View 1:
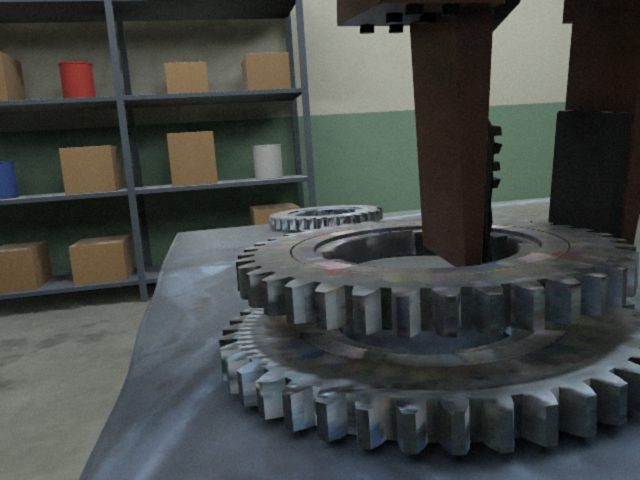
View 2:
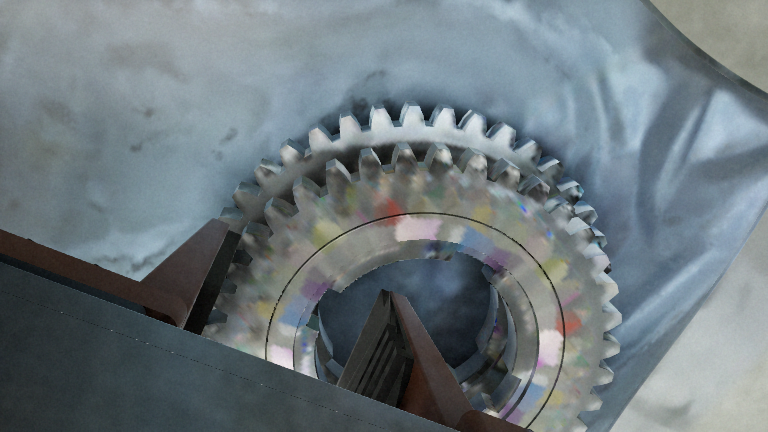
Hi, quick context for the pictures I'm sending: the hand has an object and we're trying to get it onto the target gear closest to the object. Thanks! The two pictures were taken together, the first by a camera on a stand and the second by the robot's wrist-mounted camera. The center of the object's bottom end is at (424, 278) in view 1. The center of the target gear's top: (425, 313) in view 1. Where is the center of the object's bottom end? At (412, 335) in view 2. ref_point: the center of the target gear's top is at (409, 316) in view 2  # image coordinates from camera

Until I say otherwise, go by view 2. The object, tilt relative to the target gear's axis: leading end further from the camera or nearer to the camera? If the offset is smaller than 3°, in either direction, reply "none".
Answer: none
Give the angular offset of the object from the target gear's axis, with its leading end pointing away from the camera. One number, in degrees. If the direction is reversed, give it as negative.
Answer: 1
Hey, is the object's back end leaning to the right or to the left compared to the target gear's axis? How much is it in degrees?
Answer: 0°
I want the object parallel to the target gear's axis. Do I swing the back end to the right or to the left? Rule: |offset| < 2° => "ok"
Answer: ok
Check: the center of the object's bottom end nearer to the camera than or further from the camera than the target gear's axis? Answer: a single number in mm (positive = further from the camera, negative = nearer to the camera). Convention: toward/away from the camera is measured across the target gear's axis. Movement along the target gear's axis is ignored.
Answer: 0
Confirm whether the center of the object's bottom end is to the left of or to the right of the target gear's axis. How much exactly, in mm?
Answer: 0 mm
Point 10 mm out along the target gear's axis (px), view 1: (423, 276)
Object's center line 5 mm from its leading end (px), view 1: (423, 259)
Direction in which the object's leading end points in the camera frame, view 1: [0.06, 0.98, 0.17]
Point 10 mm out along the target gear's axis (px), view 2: (414, 336)
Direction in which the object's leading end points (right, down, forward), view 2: [-0.09, -0.31, 0.95]
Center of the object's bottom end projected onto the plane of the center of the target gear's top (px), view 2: (407, 317)
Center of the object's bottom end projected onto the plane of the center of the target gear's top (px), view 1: (425, 313)
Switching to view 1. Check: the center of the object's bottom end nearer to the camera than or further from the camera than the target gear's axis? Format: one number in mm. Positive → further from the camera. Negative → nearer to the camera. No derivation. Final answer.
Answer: 0
